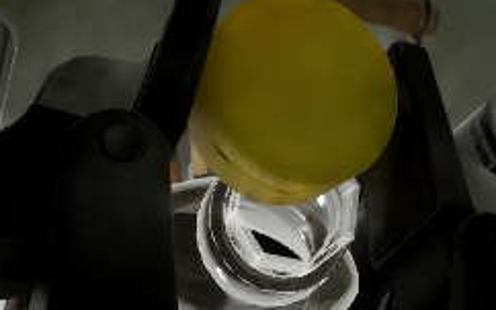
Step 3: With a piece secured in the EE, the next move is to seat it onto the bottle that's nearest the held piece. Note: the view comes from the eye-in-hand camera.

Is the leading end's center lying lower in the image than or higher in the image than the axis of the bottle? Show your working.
Leading end at [277, 109], bottle at [297, 197]
Gap along the axis ≈ 24.5 mm
Pushed straight on, it lands at [256, 147]
Its miss has a component of 47.7 px toward the top of the picture
Scale that way ≈ 4.63 px/mm
Offset = 47.7 / 4.63 = 10.3 mm
Answer: higher
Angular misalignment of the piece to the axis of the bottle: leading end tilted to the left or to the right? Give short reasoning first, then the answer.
Leading end at [277, 109]
10 mm back along its center line: [296, 90]
If it were straight, that would be at [288, 89]
The difference has a component of 7.7 px to the right
At about 5.68 px/mm, that's 7.7 / 5.68 = 1.4 mm
Its back end leans asin(1.4 / 10) = 8° that way, so its leading end points to the left
Answer: left
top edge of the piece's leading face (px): [279, 27]
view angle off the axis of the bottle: 17 degrees
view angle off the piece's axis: 27 degrees
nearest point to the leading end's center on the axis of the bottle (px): [327, 168]
